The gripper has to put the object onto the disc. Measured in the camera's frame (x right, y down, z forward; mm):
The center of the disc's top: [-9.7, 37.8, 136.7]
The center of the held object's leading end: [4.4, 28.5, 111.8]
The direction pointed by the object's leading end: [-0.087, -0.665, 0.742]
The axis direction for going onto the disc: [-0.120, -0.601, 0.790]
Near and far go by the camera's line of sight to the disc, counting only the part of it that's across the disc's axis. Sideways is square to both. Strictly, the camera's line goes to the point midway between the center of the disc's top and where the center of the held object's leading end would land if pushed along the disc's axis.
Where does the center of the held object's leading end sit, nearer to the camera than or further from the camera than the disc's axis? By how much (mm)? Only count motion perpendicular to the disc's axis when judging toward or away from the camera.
Nearer, 22 mm
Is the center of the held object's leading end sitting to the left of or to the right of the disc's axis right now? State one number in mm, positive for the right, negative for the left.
14
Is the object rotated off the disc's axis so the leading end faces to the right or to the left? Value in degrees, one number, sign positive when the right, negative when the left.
2
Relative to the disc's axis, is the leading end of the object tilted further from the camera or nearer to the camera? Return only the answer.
Nearer
